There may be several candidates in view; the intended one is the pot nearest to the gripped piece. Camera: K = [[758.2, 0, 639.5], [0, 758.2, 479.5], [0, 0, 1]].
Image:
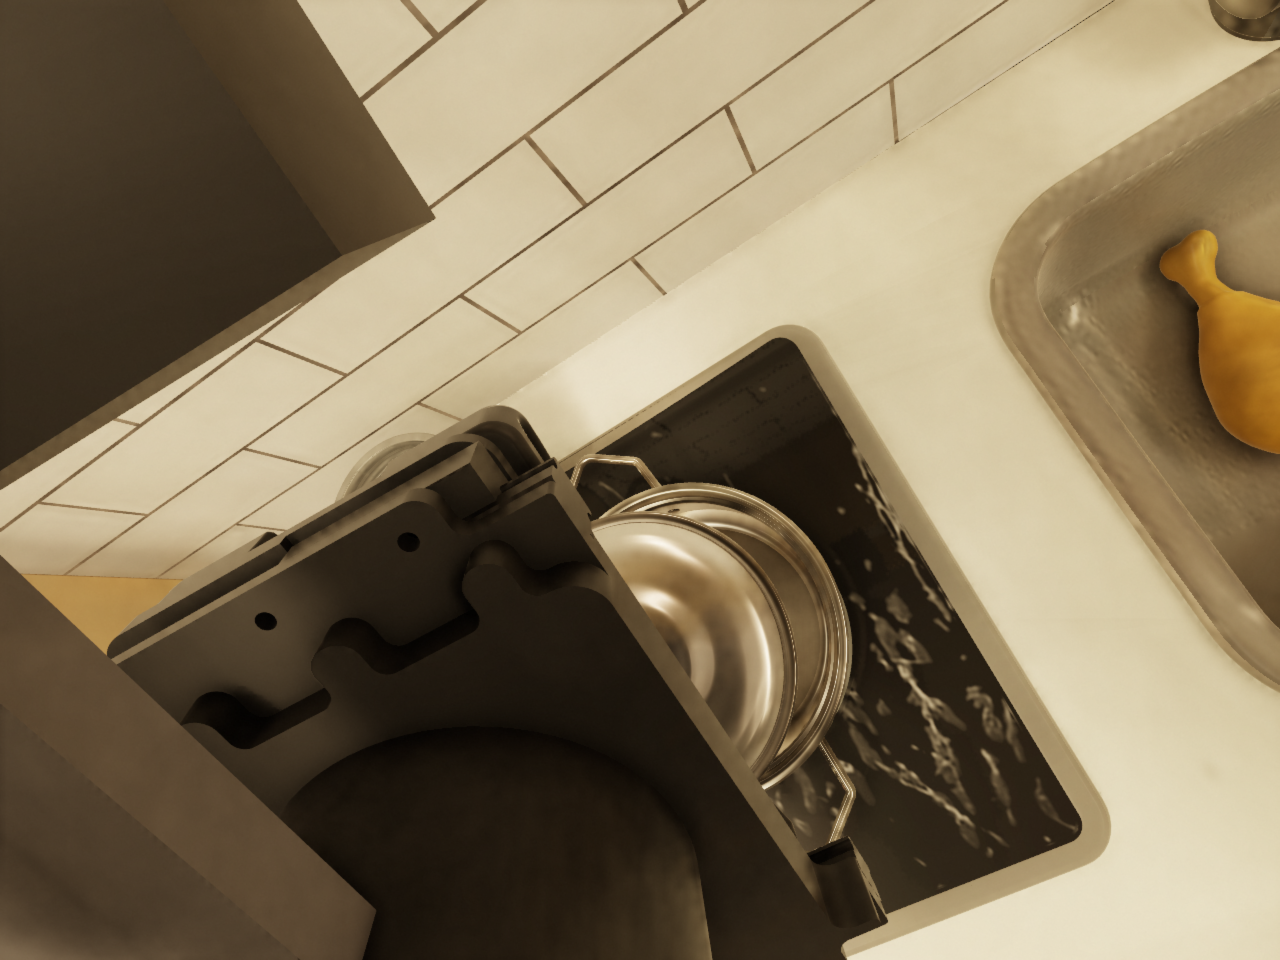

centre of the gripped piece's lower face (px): (641, 664)
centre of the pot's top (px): (685, 638)
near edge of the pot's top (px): (845, 611)
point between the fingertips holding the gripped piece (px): (621, 661)
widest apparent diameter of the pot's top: 326 px
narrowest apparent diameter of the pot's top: 301 px
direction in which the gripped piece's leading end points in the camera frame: [0.25, 0.17, 0.95]
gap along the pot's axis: 17.7 mm
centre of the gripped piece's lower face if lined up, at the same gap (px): (666, 641)
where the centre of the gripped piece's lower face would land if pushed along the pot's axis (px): (661, 660)
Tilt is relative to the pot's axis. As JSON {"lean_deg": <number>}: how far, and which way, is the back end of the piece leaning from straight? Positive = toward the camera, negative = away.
{"lean_deg": 7}
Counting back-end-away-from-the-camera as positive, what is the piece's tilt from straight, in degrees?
-7 degrees
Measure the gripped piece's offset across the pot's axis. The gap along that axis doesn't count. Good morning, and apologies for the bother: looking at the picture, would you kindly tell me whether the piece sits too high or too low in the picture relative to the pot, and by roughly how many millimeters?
Too low, by 5.3 mm
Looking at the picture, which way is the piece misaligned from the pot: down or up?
Down
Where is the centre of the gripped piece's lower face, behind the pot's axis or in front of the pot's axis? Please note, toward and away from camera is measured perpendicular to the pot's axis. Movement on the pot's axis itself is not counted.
behind
